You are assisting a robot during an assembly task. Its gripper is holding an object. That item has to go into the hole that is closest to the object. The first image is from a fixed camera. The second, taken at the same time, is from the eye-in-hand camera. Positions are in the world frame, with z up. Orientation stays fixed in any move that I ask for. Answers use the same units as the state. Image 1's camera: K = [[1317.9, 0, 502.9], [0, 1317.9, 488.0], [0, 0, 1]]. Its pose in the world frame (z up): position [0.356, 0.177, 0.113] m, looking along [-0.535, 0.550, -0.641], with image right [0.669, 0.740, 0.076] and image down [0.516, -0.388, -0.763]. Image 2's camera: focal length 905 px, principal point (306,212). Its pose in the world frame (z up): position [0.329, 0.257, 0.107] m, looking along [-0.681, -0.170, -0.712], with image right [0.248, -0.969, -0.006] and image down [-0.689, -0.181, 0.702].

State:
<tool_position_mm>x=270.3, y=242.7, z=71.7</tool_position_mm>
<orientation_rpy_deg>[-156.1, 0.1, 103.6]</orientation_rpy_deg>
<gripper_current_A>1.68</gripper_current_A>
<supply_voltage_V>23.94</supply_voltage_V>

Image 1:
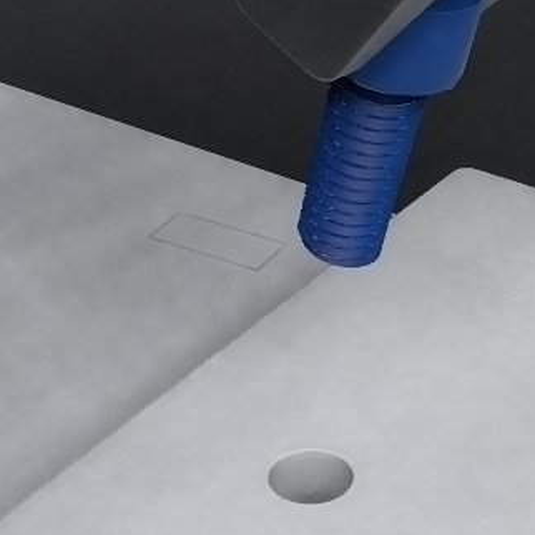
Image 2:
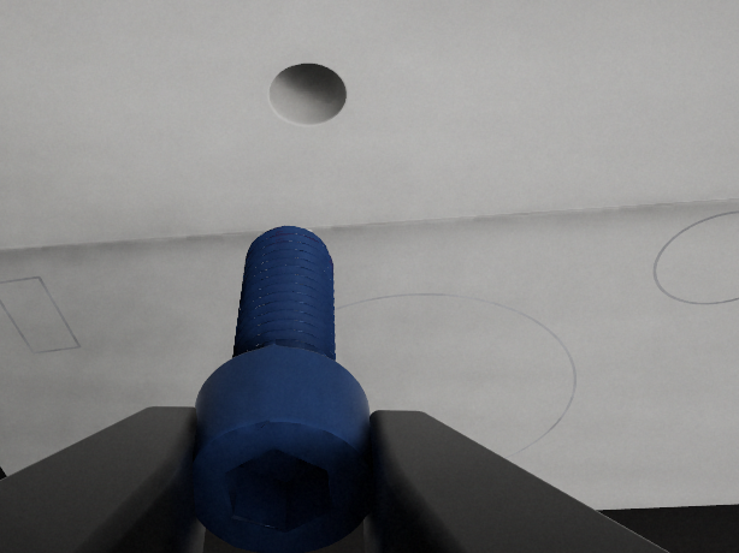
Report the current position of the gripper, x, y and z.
x=270.3, y=242.7, z=71.7
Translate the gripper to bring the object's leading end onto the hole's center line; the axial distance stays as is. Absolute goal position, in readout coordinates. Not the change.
x=268.0, y=240.5, z=71.7
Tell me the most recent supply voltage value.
23.94 V
